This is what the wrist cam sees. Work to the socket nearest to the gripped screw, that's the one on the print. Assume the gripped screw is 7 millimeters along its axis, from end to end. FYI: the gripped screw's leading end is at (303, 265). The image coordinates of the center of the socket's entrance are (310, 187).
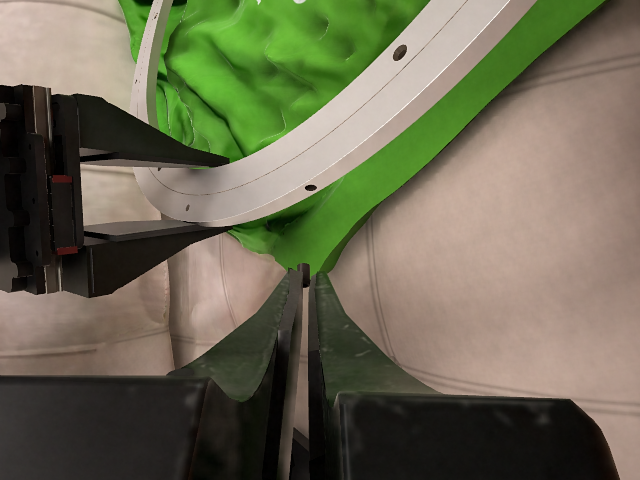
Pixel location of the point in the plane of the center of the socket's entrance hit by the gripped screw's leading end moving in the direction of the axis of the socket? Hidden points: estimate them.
(301, 181)
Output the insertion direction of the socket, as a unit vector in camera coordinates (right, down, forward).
[-0.03, -0.90, 0.43]
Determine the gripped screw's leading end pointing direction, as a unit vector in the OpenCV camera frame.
[-0.03, -0.87, 0.49]
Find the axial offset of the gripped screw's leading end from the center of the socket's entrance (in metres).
0.0328 m
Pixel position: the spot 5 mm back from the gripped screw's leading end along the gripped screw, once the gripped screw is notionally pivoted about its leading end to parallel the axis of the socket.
(303, 280)
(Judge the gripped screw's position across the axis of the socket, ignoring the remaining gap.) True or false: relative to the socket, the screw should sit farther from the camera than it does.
True
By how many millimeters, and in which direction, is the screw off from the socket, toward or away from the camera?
4.5 mm toward the camera
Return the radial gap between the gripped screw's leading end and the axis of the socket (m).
0.0056 m
